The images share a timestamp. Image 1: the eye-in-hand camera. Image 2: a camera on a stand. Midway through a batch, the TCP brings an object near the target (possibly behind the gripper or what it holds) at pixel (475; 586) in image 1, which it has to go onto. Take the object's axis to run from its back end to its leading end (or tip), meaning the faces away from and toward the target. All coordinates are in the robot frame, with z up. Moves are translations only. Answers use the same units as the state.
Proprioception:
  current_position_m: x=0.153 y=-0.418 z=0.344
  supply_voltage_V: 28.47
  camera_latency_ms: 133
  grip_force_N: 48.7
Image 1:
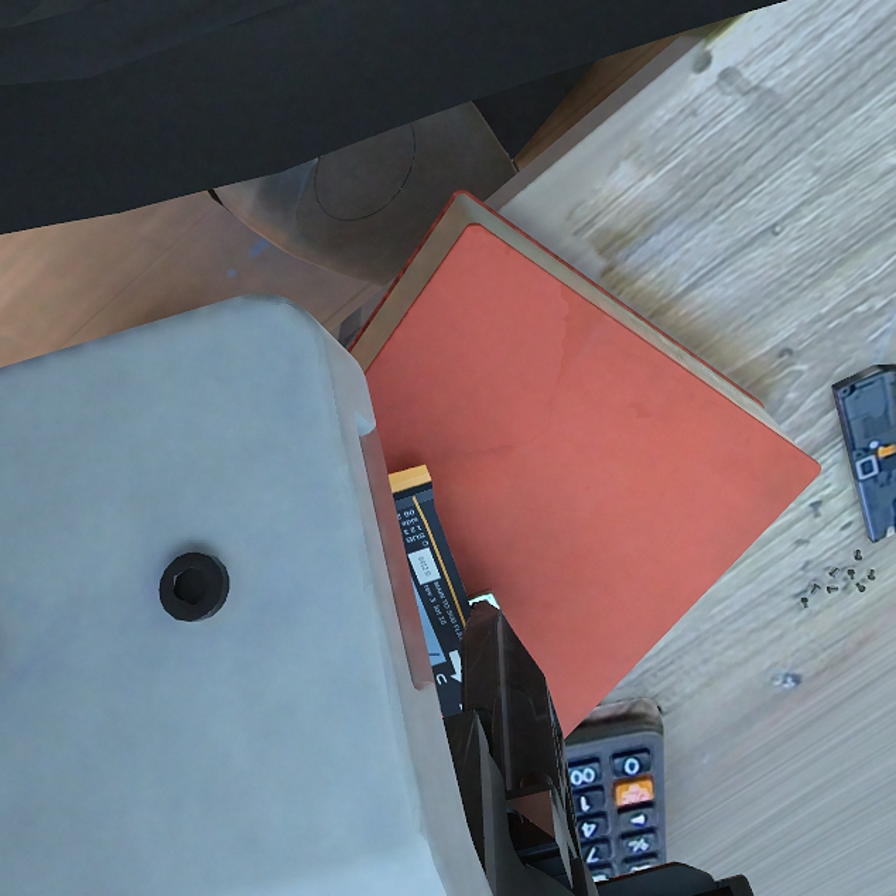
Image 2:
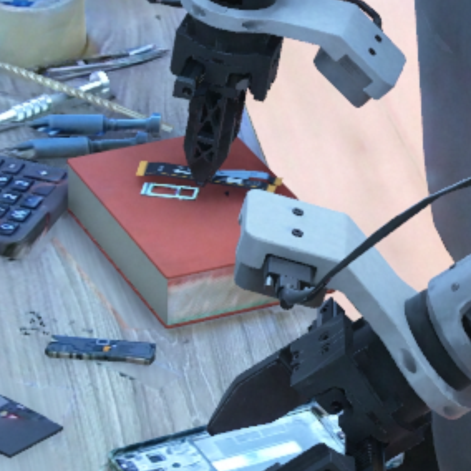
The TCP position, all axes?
x=0.153 y=-0.418 z=0.344
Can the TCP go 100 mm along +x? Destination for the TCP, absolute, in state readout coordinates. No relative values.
x=0.253 y=-0.418 z=0.344
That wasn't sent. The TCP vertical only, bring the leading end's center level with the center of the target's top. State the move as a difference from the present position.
x=0.000 y=0.000 z=-0.009
